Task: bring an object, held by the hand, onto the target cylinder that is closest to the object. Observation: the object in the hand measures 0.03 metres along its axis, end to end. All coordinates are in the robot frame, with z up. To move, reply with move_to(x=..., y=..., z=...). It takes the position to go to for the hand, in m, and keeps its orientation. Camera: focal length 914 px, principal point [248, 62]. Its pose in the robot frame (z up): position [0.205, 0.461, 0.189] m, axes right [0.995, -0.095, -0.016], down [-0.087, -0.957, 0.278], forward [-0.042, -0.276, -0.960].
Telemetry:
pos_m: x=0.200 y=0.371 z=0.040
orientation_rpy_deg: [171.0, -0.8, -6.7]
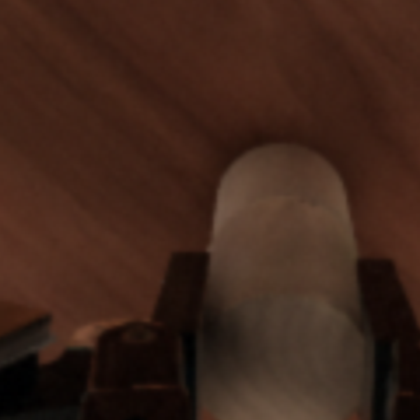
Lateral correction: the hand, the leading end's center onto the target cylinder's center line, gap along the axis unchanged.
move_to(x=0.200, y=0.368, z=0.040)
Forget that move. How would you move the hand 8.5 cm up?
move_to(x=0.200, y=0.371, z=0.125)
